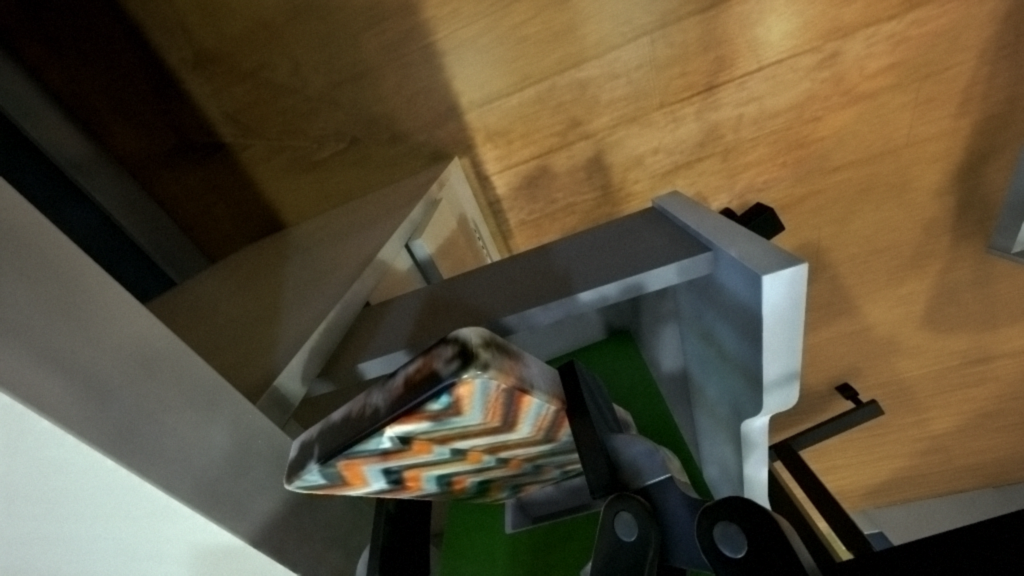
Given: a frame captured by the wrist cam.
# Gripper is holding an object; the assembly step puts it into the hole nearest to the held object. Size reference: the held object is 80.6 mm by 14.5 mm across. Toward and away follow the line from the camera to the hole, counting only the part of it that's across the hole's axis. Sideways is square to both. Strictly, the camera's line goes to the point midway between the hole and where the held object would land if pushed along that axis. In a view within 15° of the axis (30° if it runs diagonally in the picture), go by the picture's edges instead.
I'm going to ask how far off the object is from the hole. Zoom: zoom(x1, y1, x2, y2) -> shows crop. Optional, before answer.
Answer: zoom(260, 50, 780, 570)
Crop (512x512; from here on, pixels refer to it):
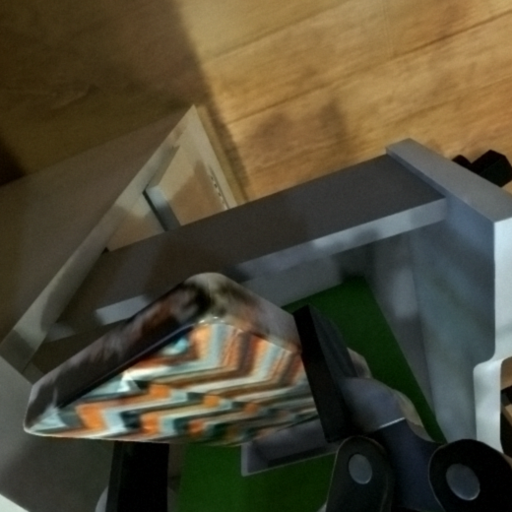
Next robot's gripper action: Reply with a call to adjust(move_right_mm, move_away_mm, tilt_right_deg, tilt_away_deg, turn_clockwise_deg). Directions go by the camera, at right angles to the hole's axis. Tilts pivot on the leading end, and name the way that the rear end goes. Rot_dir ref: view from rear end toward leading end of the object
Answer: adjust(-1.4, -0.7, 19, 12, 0)
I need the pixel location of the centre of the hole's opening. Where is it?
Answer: (318, 436)
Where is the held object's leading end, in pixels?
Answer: (298, 404)
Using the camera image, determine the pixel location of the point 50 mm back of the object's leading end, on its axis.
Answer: (231, 388)
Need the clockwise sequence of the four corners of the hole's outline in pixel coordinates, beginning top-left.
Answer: (247, 440), (391, 398), (405, 433), (247, 473)
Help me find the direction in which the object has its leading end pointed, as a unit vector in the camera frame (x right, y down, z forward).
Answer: [0.60, 0.46, 0.65]
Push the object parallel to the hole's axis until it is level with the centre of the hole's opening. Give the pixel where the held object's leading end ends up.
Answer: (319, 433)
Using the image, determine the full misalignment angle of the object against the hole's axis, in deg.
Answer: 22.3°
